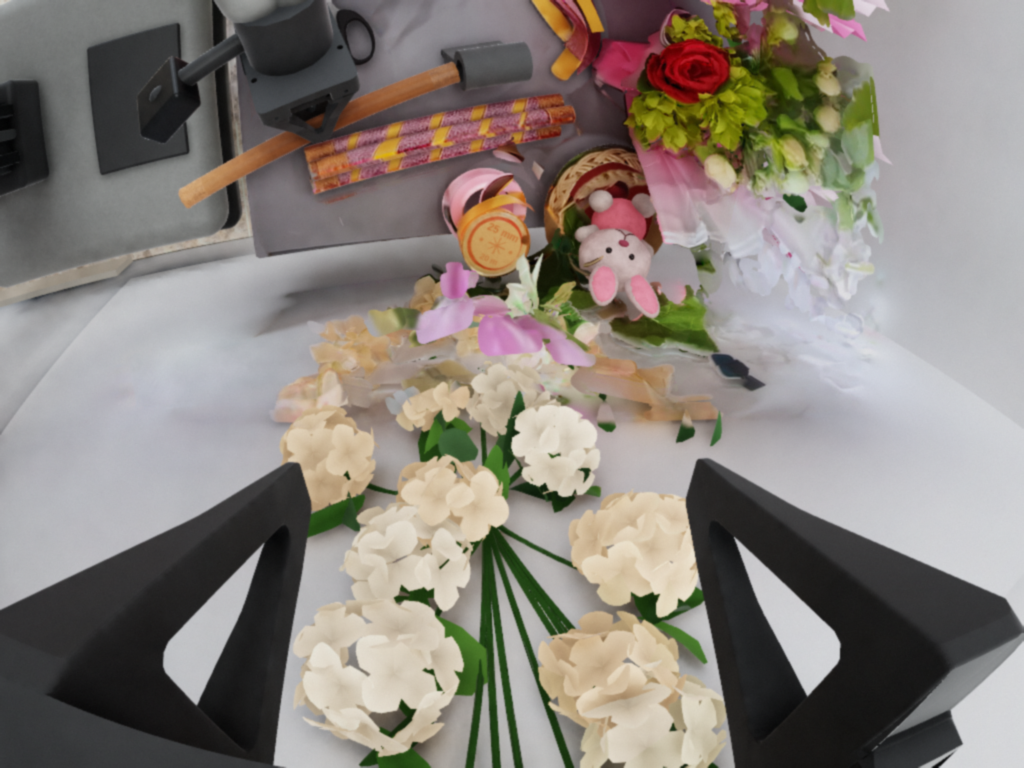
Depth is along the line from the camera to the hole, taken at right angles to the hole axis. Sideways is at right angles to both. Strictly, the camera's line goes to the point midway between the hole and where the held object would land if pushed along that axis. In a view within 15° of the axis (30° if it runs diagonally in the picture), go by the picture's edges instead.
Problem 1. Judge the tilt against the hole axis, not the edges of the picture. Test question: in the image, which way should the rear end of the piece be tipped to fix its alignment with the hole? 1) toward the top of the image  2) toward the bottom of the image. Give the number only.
1
